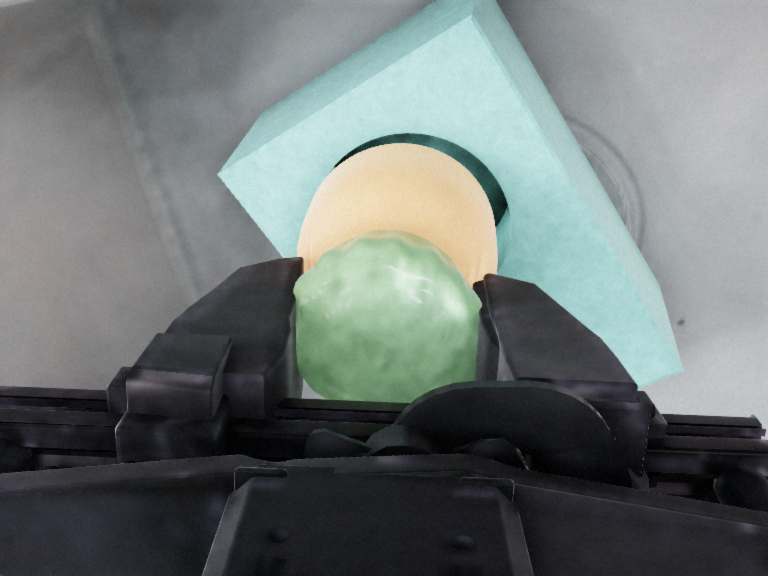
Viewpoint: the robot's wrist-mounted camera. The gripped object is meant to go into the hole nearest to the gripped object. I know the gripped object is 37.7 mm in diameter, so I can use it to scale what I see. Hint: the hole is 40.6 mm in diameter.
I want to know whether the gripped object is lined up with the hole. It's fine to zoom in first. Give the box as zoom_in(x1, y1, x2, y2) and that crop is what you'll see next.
zoom_in(290, 50, 700, 460)
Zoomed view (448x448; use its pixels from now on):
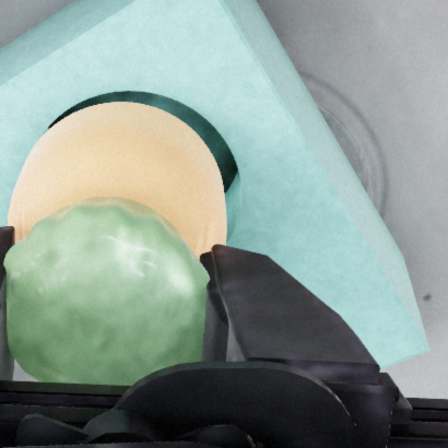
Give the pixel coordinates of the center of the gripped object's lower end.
[122, 199]
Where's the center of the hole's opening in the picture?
[133, 193]
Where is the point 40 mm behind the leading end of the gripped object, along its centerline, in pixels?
[102, 317]
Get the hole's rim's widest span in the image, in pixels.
216 px
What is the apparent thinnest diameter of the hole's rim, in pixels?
190 px
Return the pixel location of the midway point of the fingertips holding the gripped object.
[105, 300]
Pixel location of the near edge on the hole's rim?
[156, 93]
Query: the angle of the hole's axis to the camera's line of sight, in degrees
28°
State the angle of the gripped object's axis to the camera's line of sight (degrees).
25°
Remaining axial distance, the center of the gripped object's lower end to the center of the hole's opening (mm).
4.8 mm
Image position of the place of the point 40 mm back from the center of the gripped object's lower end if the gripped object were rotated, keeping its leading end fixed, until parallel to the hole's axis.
[91, 329]
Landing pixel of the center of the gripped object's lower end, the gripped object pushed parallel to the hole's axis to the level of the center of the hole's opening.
[124, 187]
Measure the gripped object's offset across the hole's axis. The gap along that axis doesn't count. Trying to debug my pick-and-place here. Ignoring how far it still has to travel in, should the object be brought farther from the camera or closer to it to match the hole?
Farther
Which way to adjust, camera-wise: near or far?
Far.
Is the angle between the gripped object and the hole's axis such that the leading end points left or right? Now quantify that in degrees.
Left, 2°
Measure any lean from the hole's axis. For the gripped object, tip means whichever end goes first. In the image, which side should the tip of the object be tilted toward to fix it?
Right
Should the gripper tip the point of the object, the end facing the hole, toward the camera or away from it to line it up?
Toward the camera
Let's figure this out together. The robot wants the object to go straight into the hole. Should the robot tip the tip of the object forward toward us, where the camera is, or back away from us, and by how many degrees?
Forward toward us, 3 degrees.
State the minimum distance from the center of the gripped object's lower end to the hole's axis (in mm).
2.1 mm
